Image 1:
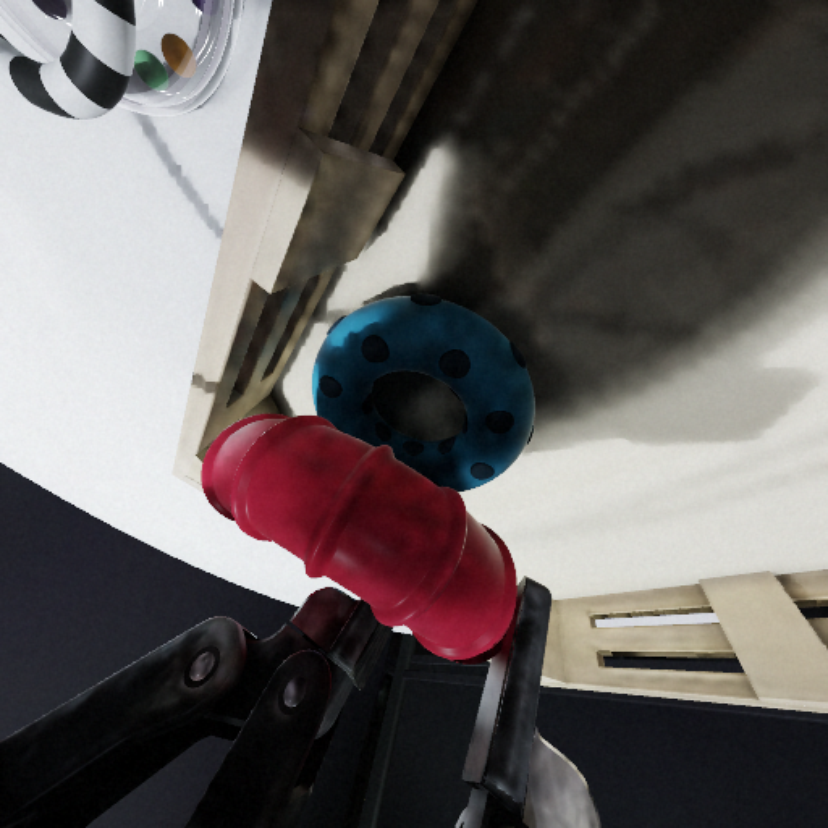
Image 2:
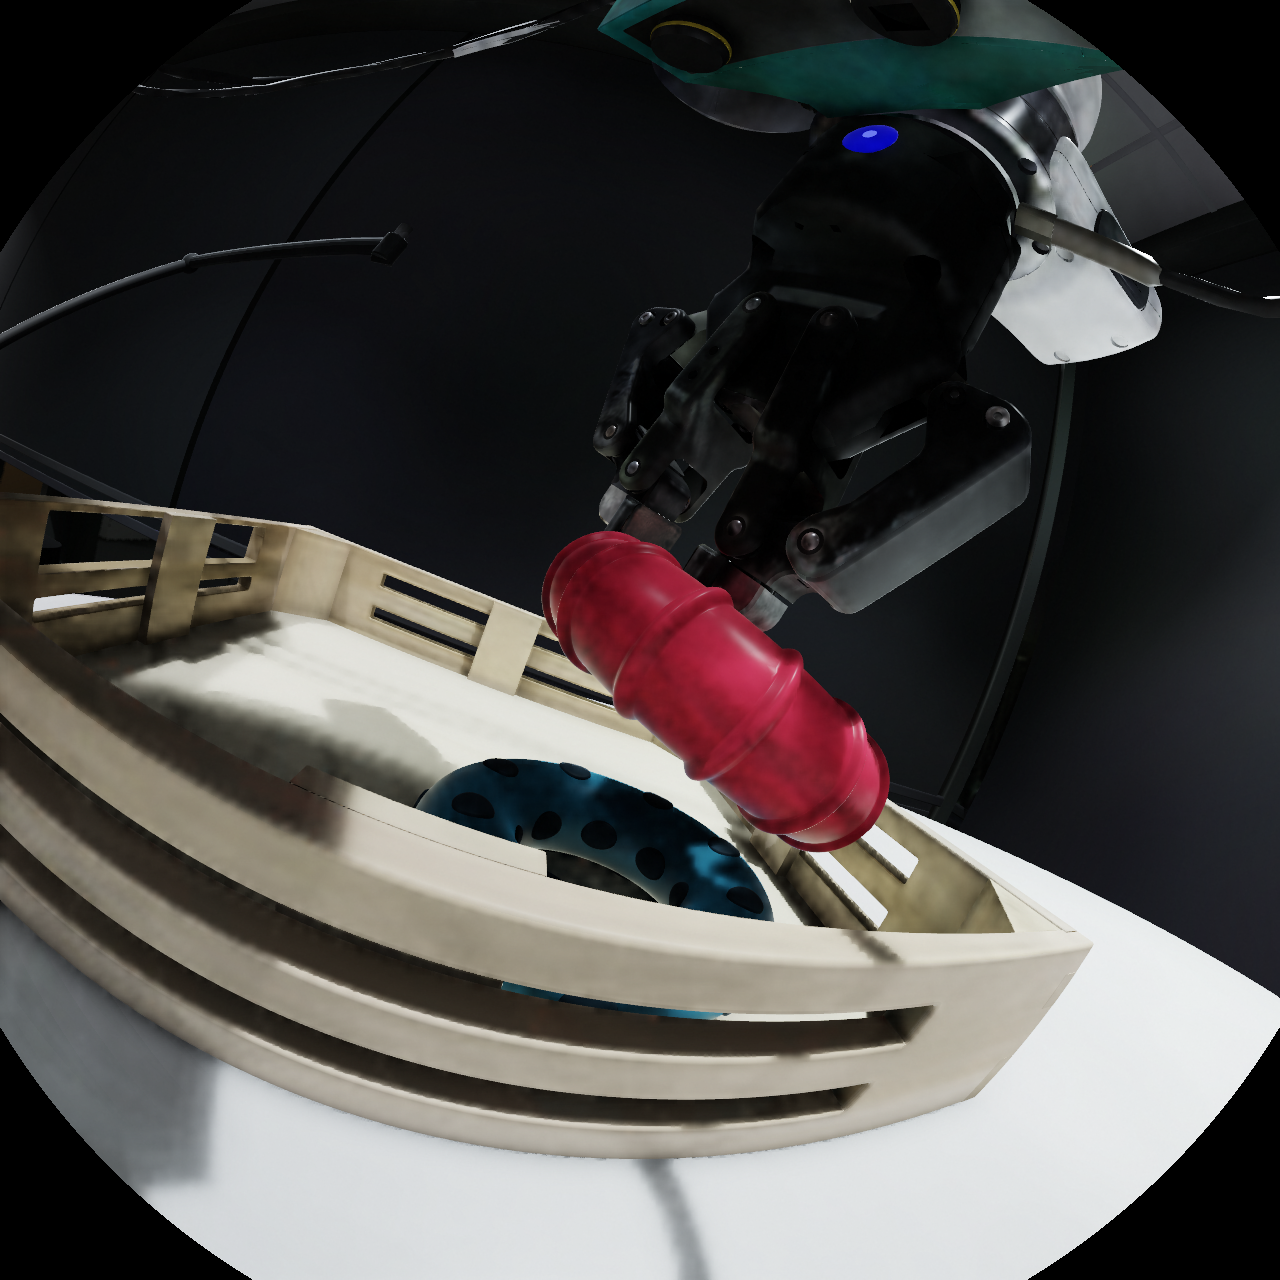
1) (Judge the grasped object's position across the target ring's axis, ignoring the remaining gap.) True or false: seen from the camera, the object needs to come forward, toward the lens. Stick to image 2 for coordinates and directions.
True
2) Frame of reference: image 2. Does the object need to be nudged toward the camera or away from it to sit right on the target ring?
Toward it
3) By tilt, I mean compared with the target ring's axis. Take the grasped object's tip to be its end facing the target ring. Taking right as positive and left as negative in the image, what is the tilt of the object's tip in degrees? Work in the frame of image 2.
-18°
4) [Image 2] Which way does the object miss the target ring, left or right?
right
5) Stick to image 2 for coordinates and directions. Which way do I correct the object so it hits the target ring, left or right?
left
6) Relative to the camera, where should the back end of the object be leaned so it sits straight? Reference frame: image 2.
Toward the camera
